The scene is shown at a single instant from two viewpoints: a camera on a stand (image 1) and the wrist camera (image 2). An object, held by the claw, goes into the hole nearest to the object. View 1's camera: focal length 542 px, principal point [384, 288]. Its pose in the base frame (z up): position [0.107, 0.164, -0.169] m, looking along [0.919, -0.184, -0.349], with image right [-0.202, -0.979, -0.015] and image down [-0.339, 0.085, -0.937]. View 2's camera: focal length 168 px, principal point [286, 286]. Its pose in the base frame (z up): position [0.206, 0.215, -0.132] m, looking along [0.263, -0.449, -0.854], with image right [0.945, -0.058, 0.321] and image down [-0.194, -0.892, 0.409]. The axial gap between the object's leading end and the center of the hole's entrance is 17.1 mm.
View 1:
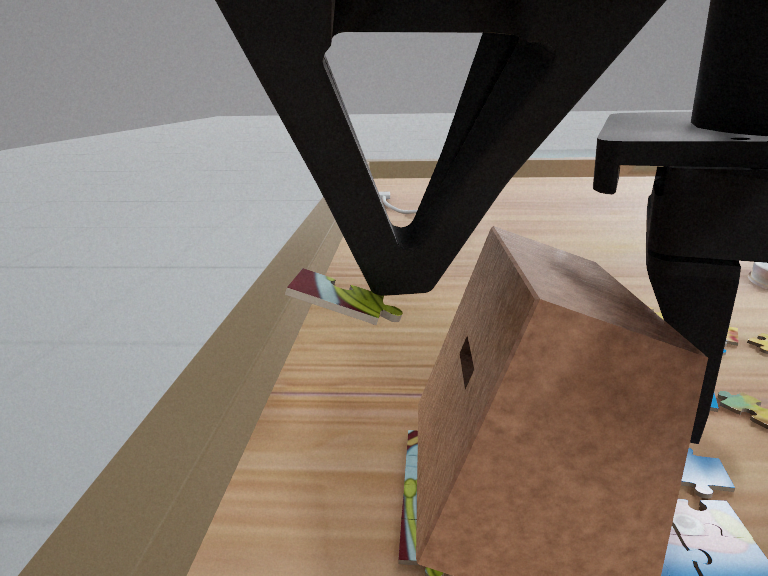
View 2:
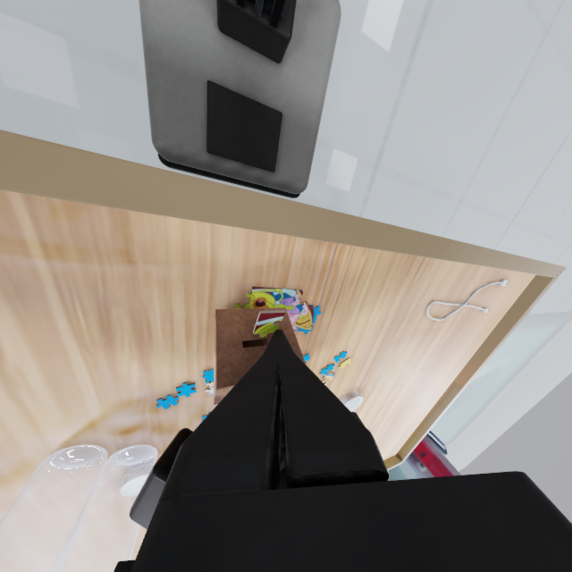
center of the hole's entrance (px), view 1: [466, 360]
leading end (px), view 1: [401, 316]
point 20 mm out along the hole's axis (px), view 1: [382, 331]
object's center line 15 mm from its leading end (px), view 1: [337, 295]
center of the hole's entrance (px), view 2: [255, 343]
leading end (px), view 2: [262, 336]
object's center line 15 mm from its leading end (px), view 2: [268, 322]
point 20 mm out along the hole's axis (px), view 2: [261, 327]
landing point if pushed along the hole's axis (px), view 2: [257, 348]
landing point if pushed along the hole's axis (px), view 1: [473, 341]
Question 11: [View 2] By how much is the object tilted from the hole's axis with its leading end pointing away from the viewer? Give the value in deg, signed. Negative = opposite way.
-1
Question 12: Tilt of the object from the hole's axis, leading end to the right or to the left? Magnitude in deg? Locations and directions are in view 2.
0°
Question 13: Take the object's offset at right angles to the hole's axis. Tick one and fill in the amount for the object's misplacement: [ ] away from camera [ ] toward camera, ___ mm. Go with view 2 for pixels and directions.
Toward camera, 4 mm
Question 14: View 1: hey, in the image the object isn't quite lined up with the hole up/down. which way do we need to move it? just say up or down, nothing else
down
